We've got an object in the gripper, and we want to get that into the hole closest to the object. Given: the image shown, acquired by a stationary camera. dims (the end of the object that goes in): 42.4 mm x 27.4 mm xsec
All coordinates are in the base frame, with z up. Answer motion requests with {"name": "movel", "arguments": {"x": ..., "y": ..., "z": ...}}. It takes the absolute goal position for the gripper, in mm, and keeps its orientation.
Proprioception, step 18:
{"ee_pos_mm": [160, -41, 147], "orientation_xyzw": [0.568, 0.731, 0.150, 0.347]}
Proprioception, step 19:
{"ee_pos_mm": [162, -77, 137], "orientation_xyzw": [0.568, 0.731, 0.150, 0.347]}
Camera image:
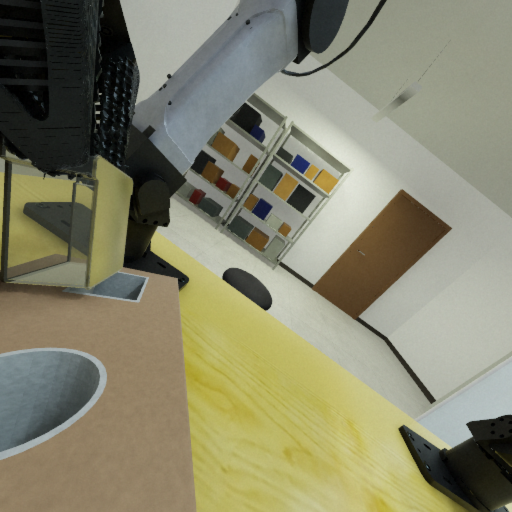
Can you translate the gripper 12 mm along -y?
{"name": "movel", "arguments": {"x": 162, "y": -89, "z": 137}}
